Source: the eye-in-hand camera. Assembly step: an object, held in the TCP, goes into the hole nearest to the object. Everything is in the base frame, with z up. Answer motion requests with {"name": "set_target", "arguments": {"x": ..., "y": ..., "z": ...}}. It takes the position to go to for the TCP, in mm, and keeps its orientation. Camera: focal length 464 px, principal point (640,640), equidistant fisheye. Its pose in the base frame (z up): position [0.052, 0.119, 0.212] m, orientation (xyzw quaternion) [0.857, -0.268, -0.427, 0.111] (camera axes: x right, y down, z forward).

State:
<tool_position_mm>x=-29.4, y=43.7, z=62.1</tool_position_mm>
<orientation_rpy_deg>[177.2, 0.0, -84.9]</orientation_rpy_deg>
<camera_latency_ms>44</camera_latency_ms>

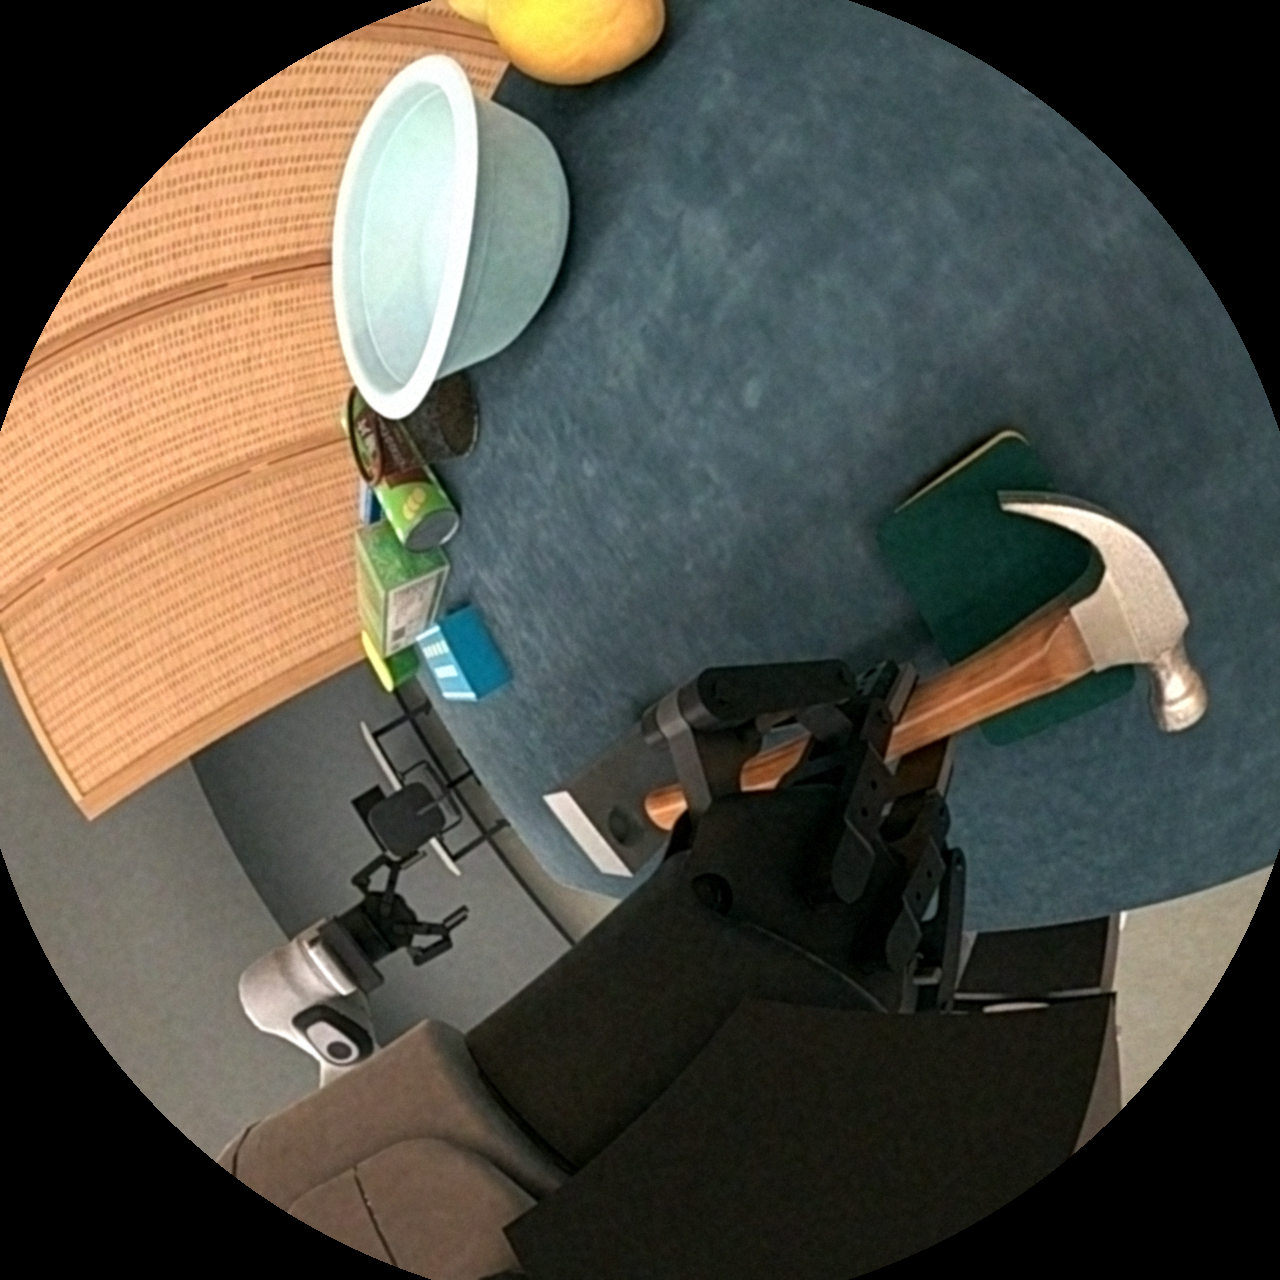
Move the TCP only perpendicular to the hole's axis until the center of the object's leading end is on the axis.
{"name": "set_target", "arguments": {"x": -29.4, "y": 42.5, "z": 75.9}}

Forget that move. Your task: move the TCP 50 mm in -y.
{"name": "set_target", "arguments": {"x": -29.4, "y": -6.3, "z": 62.1}}
